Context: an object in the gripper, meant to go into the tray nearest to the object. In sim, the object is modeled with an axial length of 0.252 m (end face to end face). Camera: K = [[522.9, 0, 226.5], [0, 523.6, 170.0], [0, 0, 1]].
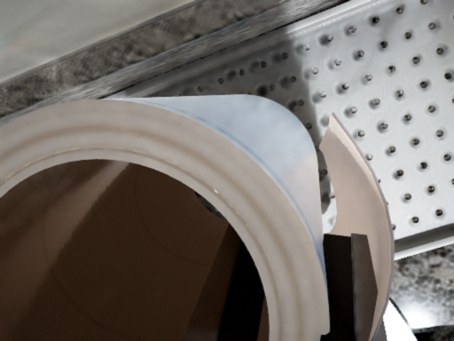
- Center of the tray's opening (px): (261, 171)
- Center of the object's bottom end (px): (242, 171)
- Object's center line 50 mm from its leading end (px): (232, 183)
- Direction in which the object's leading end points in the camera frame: [0.16, -0.14, 0.98]
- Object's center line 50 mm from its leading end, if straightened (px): (231, 181)
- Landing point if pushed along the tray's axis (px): (243, 171)

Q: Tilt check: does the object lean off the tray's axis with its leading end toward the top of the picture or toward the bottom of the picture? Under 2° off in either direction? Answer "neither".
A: neither

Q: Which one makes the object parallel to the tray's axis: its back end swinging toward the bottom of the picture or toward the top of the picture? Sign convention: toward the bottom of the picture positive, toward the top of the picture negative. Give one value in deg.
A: -0.8

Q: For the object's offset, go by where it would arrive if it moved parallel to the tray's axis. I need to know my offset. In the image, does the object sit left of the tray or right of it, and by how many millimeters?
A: Left of it, 12.9 mm

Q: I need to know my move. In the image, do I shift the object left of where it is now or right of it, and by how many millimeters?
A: Right of it, 12.9 mm

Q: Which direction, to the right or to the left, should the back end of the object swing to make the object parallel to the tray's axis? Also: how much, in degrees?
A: Left, 0.4°
